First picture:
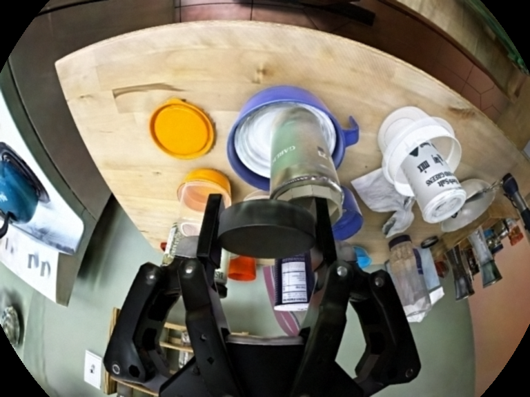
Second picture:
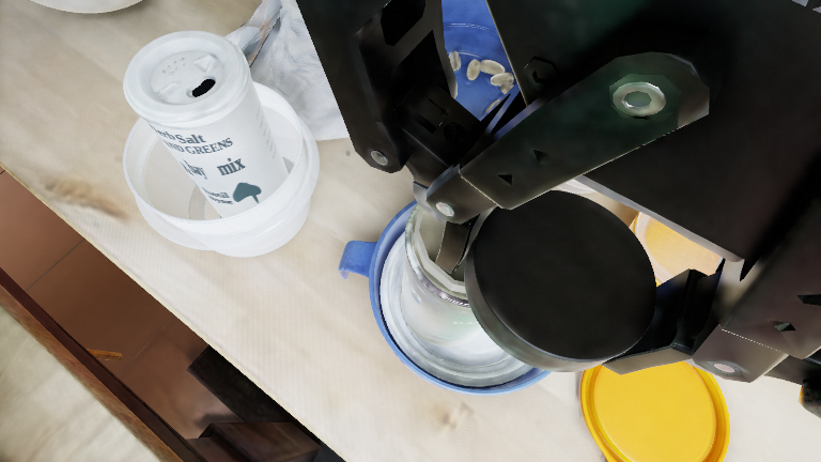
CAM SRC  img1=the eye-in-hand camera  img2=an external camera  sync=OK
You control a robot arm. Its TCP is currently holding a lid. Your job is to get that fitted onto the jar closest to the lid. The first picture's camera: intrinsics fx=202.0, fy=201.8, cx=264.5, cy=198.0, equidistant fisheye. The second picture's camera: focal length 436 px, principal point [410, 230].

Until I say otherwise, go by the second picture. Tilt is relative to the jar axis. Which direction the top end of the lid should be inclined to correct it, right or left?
It should be inclined to the left.
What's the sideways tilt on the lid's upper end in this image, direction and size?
Right, 3°
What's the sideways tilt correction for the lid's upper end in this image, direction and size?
Left, 3°
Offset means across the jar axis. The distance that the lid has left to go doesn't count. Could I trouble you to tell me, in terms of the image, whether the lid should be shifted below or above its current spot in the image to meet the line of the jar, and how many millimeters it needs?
Above, 23 mm
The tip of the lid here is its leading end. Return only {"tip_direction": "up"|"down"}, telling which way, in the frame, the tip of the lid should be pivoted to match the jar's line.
{"tip_direction": "up"}
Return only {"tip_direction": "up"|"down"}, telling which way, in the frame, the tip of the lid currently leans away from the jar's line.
{"tip_direction": "down"}
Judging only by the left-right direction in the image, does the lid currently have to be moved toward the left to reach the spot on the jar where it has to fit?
Yes
